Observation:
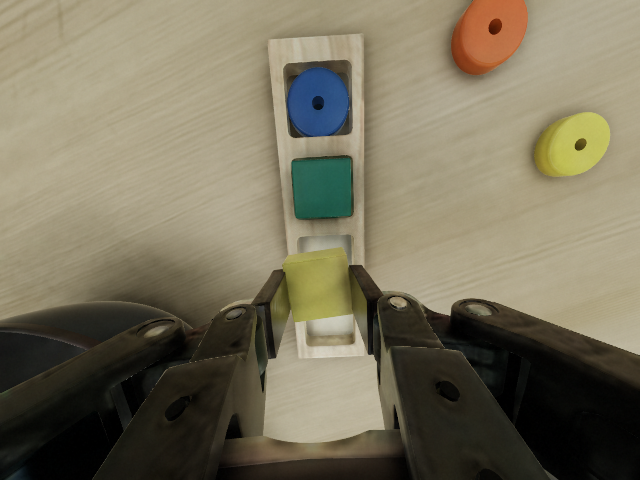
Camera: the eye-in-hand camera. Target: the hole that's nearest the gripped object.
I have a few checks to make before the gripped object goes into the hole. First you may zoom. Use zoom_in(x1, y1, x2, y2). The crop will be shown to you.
zoom_in(230, 200, 370, 340)
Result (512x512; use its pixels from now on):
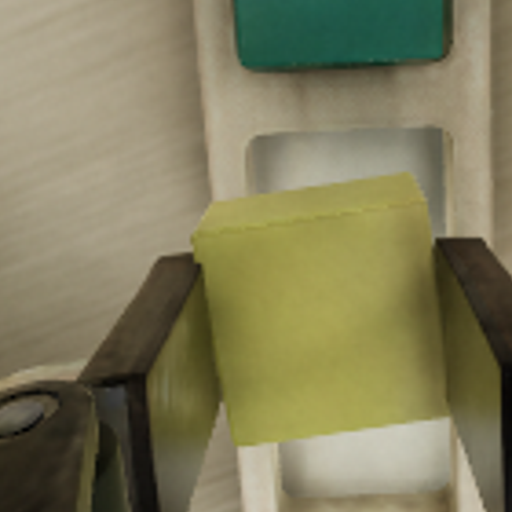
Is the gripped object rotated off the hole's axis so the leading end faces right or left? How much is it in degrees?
0°
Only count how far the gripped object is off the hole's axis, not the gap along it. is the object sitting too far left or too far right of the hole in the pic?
too far left
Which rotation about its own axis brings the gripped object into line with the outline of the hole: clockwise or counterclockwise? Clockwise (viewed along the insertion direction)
clockwise
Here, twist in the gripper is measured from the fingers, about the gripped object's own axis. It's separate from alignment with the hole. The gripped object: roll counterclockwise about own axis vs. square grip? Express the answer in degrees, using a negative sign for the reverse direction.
5
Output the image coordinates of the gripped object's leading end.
(326, 282)
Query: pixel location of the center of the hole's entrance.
(353, 227)
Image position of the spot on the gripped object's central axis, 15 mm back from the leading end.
(326, 324)
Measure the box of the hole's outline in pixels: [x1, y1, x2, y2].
[243, 123, 457, 323]
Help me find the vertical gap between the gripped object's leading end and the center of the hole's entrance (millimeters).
25.9 mm
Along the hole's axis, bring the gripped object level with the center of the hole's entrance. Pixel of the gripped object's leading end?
(327, 226)
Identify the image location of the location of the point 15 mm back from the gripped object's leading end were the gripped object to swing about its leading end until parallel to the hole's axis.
(325, 327)
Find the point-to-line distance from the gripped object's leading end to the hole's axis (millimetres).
5.0 mm
